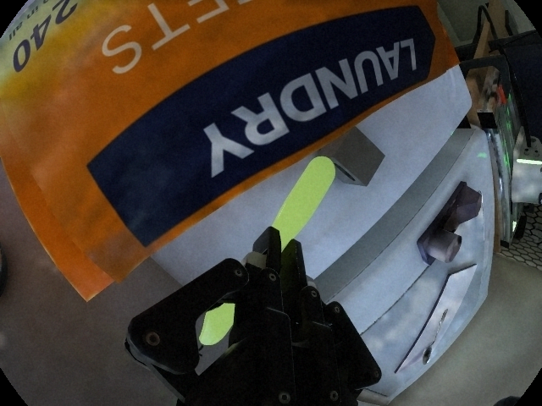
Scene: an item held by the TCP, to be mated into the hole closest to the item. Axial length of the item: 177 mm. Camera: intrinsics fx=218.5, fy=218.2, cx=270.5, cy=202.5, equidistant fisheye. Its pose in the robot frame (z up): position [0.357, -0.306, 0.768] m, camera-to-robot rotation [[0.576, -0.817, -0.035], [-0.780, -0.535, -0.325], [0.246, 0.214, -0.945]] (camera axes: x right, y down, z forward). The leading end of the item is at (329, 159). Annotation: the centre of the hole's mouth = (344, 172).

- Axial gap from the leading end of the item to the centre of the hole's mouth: 0.2 cm

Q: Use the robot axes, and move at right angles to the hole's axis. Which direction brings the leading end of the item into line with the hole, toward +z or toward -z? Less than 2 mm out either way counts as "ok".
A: -z

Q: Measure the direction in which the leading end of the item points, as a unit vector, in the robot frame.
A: [1.00, 0.00, -0.06]
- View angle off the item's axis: 71°

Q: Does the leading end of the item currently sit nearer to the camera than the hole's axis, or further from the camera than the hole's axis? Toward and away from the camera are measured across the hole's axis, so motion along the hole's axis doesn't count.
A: Nearer
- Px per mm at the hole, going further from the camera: 0.3
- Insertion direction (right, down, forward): [0.58, -0.82, -0.04]
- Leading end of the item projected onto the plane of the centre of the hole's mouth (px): (331, 156)
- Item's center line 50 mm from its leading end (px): (291, 217)

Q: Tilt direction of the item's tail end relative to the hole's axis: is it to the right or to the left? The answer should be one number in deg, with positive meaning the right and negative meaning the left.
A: 2

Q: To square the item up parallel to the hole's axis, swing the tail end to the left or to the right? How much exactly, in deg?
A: Left, 2°

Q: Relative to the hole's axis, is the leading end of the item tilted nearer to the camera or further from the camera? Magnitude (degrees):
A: Further, 3°

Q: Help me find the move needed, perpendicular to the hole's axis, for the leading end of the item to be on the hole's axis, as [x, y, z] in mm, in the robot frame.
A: [0.0, -19.9, -5.8]

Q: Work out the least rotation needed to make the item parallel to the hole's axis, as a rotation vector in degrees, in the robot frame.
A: [0, -3, 0]

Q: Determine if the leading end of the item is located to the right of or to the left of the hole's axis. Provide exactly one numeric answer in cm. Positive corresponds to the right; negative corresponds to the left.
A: -1.5

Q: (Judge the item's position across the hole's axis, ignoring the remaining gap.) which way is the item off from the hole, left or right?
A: left
